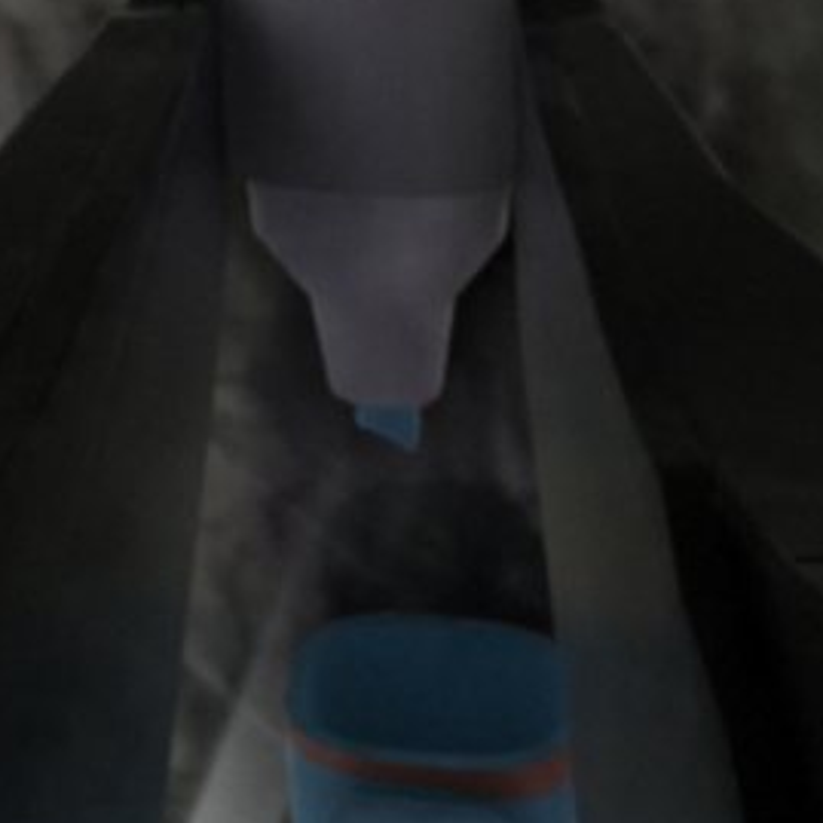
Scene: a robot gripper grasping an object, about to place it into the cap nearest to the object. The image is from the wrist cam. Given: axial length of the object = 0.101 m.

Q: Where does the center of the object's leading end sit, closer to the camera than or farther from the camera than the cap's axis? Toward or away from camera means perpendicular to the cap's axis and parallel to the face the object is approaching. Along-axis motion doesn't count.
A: Farther
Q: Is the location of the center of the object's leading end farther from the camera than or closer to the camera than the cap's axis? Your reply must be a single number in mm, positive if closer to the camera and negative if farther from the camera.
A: -3.1
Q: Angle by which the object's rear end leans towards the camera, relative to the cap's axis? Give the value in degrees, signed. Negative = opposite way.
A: 3.5
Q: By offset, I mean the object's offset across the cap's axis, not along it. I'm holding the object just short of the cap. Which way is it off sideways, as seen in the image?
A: Left.
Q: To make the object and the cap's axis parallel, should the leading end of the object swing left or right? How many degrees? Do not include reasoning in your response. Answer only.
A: Right, 0.1 deg
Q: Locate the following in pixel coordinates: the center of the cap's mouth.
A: (433, 687)
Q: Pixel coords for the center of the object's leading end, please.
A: (400, 442)
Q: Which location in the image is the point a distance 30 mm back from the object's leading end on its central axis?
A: (389, 110)
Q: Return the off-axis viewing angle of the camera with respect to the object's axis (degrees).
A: 48.2 deg
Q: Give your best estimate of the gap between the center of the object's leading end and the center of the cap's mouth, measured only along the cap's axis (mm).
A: 20.8 mm
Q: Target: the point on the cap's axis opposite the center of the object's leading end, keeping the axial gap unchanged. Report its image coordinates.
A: (427, 469)
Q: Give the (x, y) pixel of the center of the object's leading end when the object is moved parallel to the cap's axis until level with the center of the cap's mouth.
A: (408, 658)
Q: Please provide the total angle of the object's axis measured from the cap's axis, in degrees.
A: 3.5 deg
